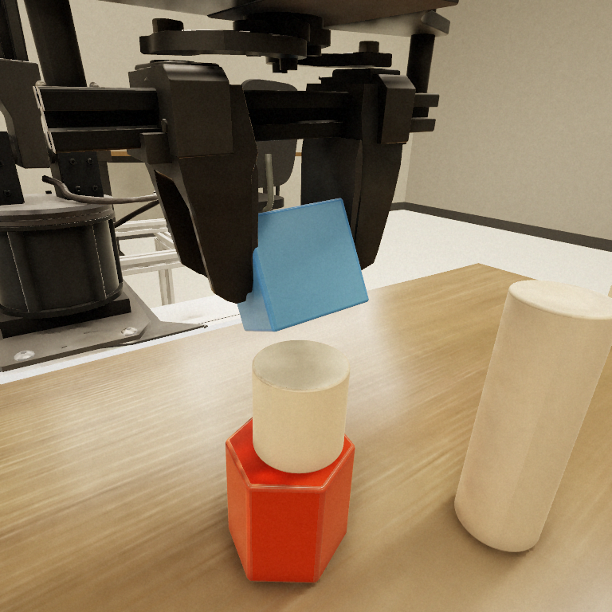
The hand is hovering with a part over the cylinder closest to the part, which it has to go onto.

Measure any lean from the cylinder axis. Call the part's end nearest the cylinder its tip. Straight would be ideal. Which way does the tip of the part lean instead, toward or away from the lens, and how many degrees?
Toward the lens, 19.2°

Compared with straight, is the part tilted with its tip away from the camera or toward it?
It's tilted with its tip toward the camera.

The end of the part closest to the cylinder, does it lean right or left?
It leans right.
